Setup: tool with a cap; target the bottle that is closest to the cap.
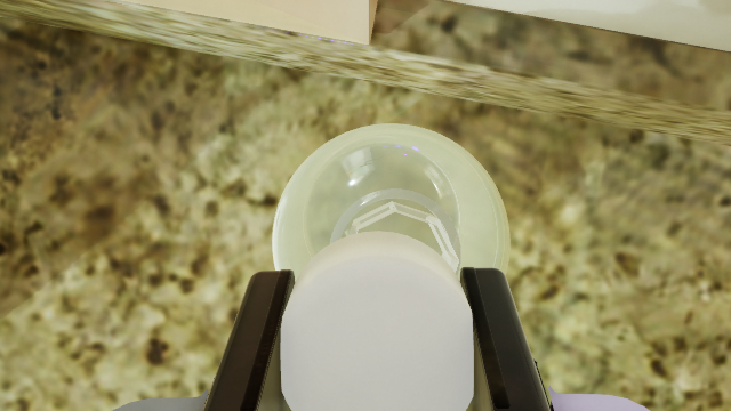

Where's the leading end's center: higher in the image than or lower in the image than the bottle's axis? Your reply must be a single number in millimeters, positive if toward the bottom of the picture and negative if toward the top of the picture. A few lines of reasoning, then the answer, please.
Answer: Leading end at [377, 319], bottle at [398, 264]
Gap along the axis ≈ 23.7 mm
Pushed straight on, it lands at [376, 294]
Its miss has a component of 29.8 px toward the bottom of the picture
Scale that way ≈ 5.32 px/mm
Offset = 29.8 / 5.32 = 5.6 mm
Answer: 5.6
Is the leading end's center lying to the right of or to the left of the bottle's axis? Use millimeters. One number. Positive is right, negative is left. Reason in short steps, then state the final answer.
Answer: Leading end at [377, 319], bottle at [398, 264]
Gap along the axis ≈ 23.7 mm
Pushed straight on, it lands at [376, 294]
Its miss has a component of 22.1 px left
Scale that way ≈ 5.35 px/mm
Offset = 22.1 / 5.35 = 4.1 mm
Answer: -4.1
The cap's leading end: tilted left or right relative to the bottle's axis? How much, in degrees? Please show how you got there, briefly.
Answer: Leading end at [377, 319]
10 mm back along its center line: [378, 340]
If it were straight, that would be at [378, 333]
The difference has a component of 0.5 px left
At about 7.11 px/mm, that's 0.5 / 7.11 = 0.1 mm
Its tail end leans asin(0.1 / 10) = 1° that way, so its leading end points right
Answer: 1° right
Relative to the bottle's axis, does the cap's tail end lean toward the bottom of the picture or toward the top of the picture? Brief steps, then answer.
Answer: Leading end at [377, 319]
10 mm back along its center line: [378, 340]
If it were straight, that would be at [378, 333]
The difference has a component of 6.8 px toward the bottom of the picture
At about 7.05 px/mm, that's 6.8 / 7.05 = 1.0 mm
Its tail end leans asin(1.0 / 10) = 6° that way, so its leading end points toward the top of the picture
Answer: down
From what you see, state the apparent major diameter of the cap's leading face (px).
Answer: 181
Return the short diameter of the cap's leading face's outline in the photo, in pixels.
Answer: 174
